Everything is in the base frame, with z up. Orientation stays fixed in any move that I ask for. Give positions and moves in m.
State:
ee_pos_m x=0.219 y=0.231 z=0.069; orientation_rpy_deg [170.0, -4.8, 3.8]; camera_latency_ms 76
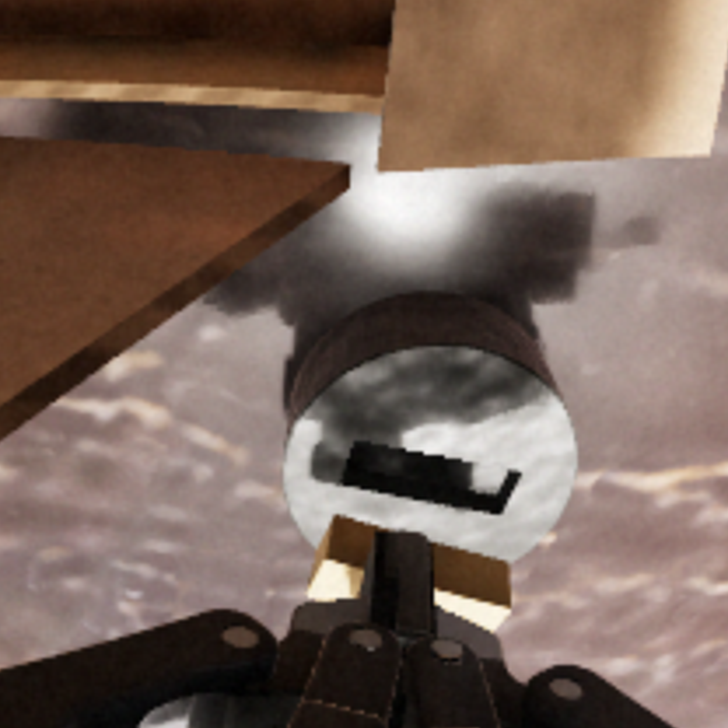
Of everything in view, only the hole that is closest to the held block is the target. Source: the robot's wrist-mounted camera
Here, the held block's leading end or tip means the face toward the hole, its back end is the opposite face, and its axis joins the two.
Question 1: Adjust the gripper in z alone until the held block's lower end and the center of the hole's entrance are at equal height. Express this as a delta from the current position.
x=0.000 y=0.000 z=-0.023
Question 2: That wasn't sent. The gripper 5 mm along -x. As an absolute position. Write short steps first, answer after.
Now at x=0.219 y=0.231 z=0.069
Move by x=-0.005 y=0.000 z=0.000
x: 0.219 - 0.005 = 0.214
y: 0.231 + 0.000 = 0.231
z: 0.069 + 0.000 = 0.069
So: x=0.214 y=0.231 z=0.069
